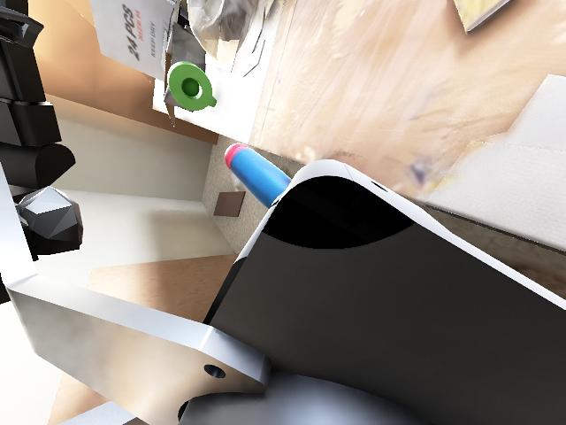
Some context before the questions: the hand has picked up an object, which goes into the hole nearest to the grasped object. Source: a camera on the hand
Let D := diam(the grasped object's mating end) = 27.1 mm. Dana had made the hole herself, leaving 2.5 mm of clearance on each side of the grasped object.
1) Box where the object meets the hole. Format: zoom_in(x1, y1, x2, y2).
zoom_in(140, 70, 350, 280)
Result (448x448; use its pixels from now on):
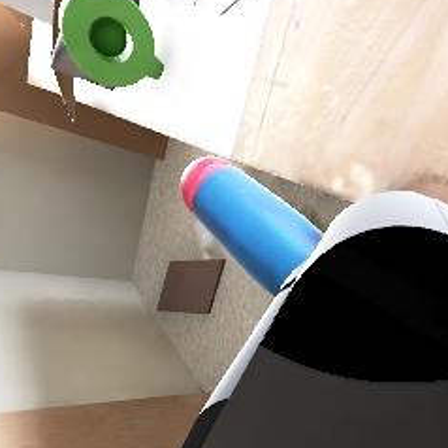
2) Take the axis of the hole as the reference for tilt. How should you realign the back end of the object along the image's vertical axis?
Tilt it up
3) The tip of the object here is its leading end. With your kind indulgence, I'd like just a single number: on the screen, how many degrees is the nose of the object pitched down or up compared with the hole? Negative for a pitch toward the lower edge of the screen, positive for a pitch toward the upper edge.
+8°
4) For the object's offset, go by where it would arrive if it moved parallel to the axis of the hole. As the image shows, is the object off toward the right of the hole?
No
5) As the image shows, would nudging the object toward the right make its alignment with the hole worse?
No
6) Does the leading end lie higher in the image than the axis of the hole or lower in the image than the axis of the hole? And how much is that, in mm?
higher, 2.4 mm
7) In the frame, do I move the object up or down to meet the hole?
down
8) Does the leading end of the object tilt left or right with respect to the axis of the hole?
left
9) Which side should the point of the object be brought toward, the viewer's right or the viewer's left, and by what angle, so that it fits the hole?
The viewer's right, 14°
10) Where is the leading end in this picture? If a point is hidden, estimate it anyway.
[201, 179]
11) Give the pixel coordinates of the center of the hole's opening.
[111, 40]
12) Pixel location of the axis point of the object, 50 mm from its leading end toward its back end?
[277, 247]
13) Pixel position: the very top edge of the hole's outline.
[103, 16]
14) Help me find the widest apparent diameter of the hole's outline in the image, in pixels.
50 px
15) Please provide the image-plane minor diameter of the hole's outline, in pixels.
39 px
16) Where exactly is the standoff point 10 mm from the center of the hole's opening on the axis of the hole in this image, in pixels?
[113, 43]
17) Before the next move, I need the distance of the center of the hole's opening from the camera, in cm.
41.2 cm
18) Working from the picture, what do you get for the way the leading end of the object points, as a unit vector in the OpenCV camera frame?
[-0.67, -0.63, 0.39]
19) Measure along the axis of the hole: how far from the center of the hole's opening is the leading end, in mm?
Unclear from nearly end-on: about 241 to 283 mm. A side view would help.
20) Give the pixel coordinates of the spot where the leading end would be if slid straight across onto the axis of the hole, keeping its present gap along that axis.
[210, 182]
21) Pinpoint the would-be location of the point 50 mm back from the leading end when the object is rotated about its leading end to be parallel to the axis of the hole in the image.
[246, 246]
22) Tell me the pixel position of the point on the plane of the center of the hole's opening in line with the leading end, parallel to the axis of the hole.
[105, 37]
